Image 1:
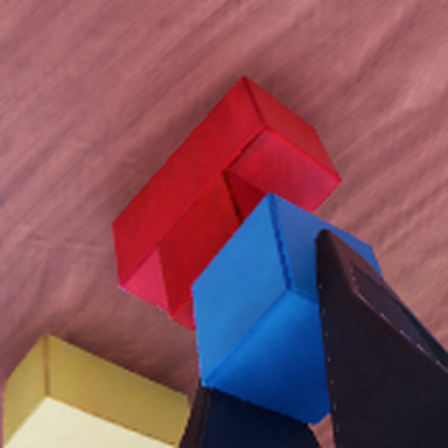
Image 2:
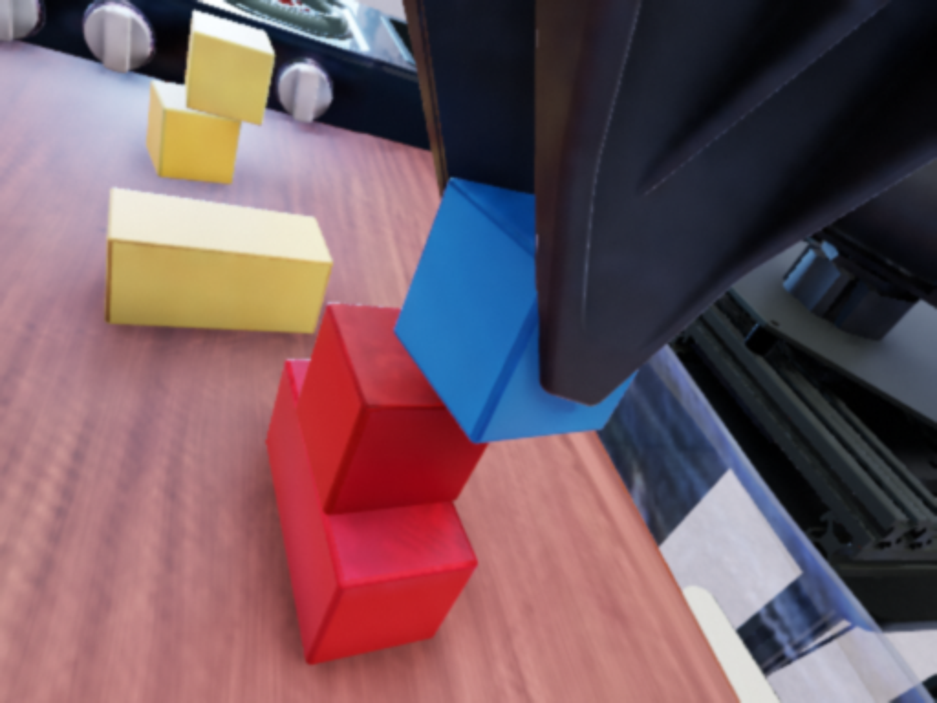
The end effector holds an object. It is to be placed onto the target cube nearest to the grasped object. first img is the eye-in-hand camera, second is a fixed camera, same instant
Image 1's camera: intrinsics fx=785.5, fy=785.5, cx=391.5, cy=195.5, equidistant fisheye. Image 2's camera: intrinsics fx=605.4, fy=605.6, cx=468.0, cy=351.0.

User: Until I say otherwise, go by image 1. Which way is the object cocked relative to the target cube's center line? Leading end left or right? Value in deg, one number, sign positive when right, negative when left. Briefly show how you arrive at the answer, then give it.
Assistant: Leading end at (281, 265)
20 mm back along its center line: (296, 331)
If it were straight, that would be at (304, 327)
The difference has a component of 9.4 px left
At about 5.07 px/mm, that's 9.4 / 5.07 = 1.9 mm
Its tail end leans asin(1.9 / 20) = 5° that way, so its leading end points right
Answer: 5
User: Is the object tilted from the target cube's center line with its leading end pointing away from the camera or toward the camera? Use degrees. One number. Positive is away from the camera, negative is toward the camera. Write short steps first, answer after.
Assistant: If it were straight, the object would be seen about 41° from end-on
It's seen about 42° from end-on
Its tail end leans 42 - 41 = 1° away from the camera, so its leading end points toward the camera
Answer: -1
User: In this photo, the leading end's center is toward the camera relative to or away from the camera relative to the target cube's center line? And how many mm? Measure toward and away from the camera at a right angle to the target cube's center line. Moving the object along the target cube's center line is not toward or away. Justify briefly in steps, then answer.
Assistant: Image 1: leading end at (281, 265), target cube at (255, 304)
Image 2: leading end at (495, 381), target cube at (418, 352)
Let g be the gap along the axis, d the offset away from image 1's camera, and s the offset to the right in image 1
s ≈ 8.3 mm
In image 1 it looks -6.4 mm out along the axis: 0.68 g + 0.73 d - 0.02 s = -6.4
In image 2 it looks 14.3 mm across the axis (right is positive): -1.0 d - 0.03 s = 14.3
Solving: g = 6.5 mm, d = -14.5 mm
Answer: Toward, 14.5 mm
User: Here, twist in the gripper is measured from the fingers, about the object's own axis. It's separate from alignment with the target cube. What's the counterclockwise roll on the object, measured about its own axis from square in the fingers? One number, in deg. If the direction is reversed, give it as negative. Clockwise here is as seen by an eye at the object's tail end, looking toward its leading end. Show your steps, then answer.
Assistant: Across its leading end, its midline runs from (242, 308) to (323, 218)
Square in the fingers, that would run from (237, 305) to (328, 221)
So it's rolled about 6° counterclockwise
Answer: 6
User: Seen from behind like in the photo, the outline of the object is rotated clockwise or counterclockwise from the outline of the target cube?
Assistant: counterclockwise
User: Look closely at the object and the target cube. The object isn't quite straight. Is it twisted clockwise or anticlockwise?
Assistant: anticlockwise
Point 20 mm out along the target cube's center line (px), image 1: (275, 364)
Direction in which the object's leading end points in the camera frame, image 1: [-0.25, -0.58, 0.77]
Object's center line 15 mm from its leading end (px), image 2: (529, 308)
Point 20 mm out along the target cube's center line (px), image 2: (454, 264)
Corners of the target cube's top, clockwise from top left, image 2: (325, 299), (460, 311), (516, 406), (362, 408)
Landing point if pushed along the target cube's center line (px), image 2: (481, 407)
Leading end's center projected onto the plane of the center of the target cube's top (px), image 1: (274, 247)
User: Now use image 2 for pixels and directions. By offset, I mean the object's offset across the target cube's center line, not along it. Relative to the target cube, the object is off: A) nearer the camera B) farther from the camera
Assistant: A
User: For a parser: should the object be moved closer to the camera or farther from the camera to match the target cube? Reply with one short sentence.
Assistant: It should be moved farther from the camera.
